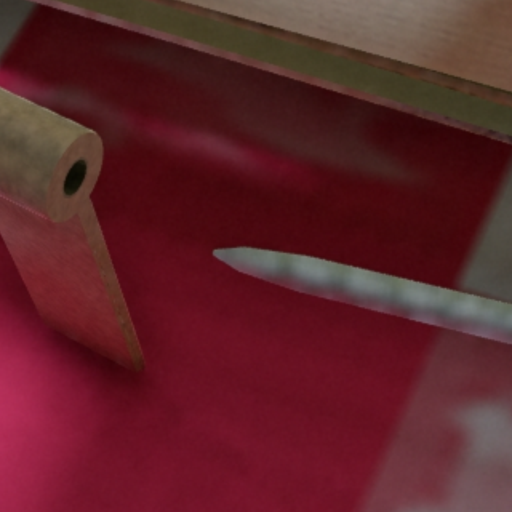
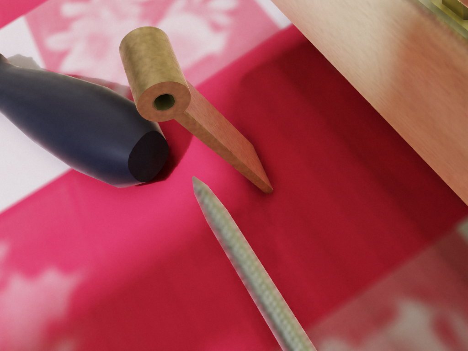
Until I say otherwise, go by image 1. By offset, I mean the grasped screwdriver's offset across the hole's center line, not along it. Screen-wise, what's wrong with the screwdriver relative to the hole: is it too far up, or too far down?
It's too far down on the screen.
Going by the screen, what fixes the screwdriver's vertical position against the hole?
Bring it higher
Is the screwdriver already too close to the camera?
No
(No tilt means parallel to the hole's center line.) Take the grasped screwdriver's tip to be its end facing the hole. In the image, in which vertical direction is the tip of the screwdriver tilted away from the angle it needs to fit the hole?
Down
